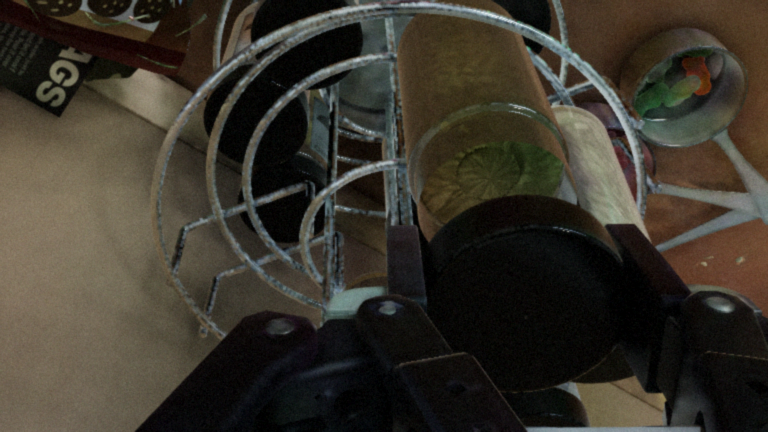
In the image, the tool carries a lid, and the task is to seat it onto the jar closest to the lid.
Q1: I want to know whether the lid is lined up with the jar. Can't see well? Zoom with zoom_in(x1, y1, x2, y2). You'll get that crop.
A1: zoom_in(330, 12, 750, 432)
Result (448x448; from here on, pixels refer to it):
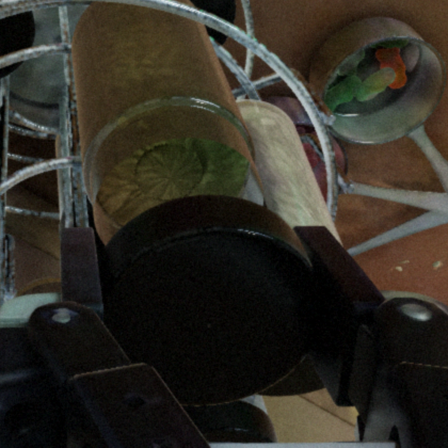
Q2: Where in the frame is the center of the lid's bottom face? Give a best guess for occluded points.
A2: (198, 287)
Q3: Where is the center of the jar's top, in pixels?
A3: (170, 177)
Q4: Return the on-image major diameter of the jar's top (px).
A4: 153
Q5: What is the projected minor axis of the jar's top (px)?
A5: 120
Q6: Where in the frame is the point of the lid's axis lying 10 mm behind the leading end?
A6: (206, 317)
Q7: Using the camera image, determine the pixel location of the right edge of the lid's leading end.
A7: (306, 261)
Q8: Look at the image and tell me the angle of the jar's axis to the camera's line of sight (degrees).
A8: 36
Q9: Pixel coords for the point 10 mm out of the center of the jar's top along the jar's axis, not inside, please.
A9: (176, 202)
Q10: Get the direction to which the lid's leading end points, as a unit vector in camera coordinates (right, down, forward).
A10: [0.00, -0.53, 0.85]
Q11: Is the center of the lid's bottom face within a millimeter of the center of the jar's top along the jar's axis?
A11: no
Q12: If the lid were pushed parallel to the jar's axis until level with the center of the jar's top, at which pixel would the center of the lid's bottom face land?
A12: (170, 179)
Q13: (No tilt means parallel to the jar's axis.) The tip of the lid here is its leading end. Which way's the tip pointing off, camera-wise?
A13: Away from the camera.
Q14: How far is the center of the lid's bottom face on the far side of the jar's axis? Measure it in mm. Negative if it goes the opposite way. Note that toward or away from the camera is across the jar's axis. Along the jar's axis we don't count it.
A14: 0.4
